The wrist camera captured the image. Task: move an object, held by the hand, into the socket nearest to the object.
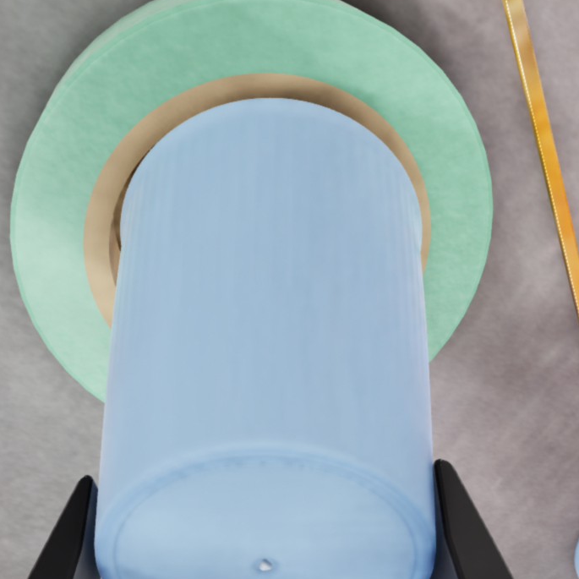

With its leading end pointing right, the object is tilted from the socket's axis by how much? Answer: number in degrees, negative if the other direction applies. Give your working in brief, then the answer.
Leading end at (271, 243)
50 mm back along its center line: (269, 354)
If it were straight, that would be at (302, 331)
The difference has a component of 38.9 px left
At about 4.45 px/mm, that's 38.9 / 4.45 = 8.7 mm
Its tail end leans asin(8.7 / 50) = 10° that way, so its leading end points right
Answer: +10

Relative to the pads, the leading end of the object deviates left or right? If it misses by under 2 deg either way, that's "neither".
neither

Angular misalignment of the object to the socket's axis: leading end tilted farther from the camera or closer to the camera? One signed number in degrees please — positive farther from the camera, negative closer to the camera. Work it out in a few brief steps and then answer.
Leading end at (271, 243)
50 mm back along its center line: (269, 354)
If it were straight, that would be at (302, 331)
The difference has a component of 13.0 px farther from the camera
At about 3.77 px/mm, that's 13.0 / 3.77 = 3.4 mm
Its tail end leans asin(3.4 / 50) = 4° that way, so its leading end points closer to the camera
Answer: -4

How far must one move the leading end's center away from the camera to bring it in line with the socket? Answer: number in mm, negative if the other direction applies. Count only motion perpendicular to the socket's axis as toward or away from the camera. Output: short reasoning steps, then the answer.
Leading end at (271, 243), socket at (262, 252)
Gap along the axis ≈ 9.1 mm
Pushed straight in, it lands at (267, 231)
Its miss has a component of 18.8 px closer to the camera
Scale that way ≈ 3.12 px/mm
Offset = 18.8 / 3.12 = 6.0 mm
Answer: +6.0

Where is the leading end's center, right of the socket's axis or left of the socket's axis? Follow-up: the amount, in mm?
right, 3.2 mm

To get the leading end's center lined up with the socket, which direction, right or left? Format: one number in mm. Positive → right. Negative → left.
-3.2

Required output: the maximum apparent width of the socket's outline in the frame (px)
301 px

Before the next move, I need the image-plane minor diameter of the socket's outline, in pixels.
274 px

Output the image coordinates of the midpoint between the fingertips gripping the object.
(266, 470)

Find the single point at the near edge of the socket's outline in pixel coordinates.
(213, 109)

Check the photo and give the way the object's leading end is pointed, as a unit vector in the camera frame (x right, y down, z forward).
[0.00, -0.58, 0.81]
